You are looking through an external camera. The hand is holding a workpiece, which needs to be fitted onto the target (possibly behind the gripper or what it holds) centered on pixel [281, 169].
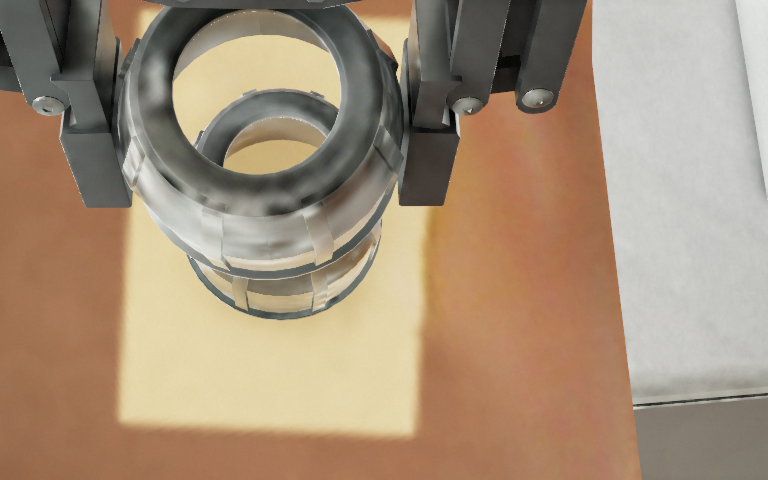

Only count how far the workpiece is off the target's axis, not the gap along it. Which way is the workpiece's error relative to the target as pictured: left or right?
Left
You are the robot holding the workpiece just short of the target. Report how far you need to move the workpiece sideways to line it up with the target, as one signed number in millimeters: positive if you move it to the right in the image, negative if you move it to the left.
+2.6 mm
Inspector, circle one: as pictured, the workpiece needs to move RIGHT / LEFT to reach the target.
Right
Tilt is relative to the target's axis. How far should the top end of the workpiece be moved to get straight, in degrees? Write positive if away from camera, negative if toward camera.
+7°
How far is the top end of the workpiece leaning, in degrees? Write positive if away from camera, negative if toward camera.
-7°
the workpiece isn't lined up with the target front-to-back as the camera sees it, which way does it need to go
back, away from the camera
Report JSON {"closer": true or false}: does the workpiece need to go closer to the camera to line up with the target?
{"closer": false}
